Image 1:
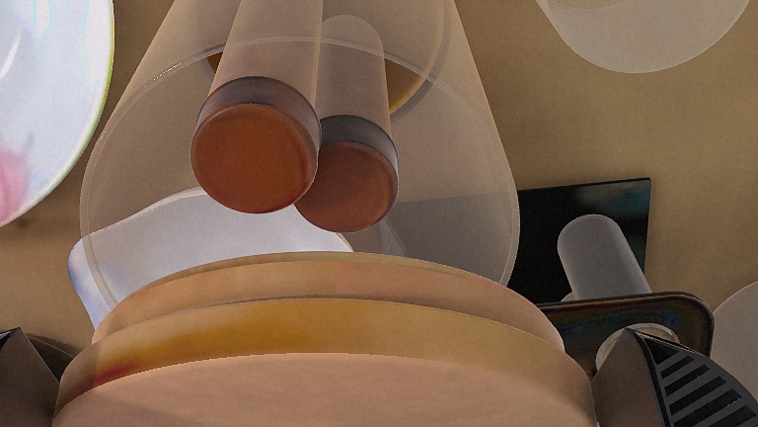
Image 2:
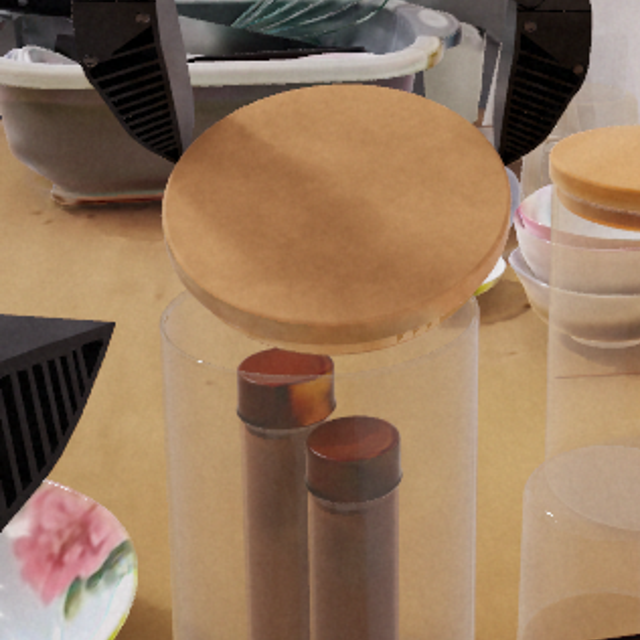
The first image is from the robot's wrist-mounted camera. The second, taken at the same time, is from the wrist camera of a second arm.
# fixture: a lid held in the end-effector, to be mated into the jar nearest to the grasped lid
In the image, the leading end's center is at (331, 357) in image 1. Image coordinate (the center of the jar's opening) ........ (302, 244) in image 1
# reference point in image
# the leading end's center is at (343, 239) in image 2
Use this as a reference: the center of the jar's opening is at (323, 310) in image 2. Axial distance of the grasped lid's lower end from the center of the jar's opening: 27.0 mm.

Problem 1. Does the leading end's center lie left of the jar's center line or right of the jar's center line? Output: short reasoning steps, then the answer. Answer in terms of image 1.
Leading end at (331, 357), jar at (302, 244)
Gap along the axis ≈ 27.0 mm
Pushed straight in, it lands at (333, 279)
Its miss has a component of 32.5 px right
Scale that way ≈ 4.39 px/mm
Offset = 32.5 / 4.39 = 7.4 mm
=> right

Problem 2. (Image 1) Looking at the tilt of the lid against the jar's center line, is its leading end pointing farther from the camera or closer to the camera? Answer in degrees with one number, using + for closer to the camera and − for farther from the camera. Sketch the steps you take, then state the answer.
Leading end at (331, 357)
10 mm back along its center line: (330, 404)
If it were straight, that would be at (330, 391)
The difference has a component of 17.0 px farther from the camera
At about 3.77 px/mm, that's 17.0 / 3.77 = 4.5 mm
Its tail end leans asin(4.5 / 10) = 27° that way, so its leading end points closer to the camera
=> 27

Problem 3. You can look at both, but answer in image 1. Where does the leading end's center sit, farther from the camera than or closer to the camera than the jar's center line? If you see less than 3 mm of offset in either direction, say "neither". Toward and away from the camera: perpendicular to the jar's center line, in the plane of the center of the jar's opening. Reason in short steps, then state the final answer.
Image 1: leading end at (331, 357), jar at (302, 244)
Image 2: leading end at (343, 239), jar at (323, 310)
Let g be the gap along the axis, d the offset away from image 1's camera, and s the offset to the right in image 1
s ≈ 7.4 mm
In image 1 it looks 22.5 mm out along the axis: 0.56 g + 0.83 d - 0.03 s = 22.5
In image 2 it looks 21.2 mm out along the axis: 0.92 g - 0.38 d - 0.04 s = 21.2
Solving: g = 27.1 mm, d = 9.1 mm
=> farther
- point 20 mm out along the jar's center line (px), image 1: (298, 298)
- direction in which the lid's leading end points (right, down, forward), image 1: [-0.01, -0.85, 0.52]
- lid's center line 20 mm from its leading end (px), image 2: (340, 193)
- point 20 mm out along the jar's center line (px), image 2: (321, 251)
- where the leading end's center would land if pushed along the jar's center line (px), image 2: (344, 321)

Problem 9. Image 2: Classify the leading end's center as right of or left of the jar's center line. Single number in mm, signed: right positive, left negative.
6.4

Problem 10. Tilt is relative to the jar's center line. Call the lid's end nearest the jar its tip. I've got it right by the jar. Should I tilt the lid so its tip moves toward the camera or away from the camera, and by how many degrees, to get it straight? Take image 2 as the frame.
Tip toward the camera, 27°

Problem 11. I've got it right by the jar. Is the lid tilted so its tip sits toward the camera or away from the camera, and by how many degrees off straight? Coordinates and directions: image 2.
Tip away from the camera, 27°
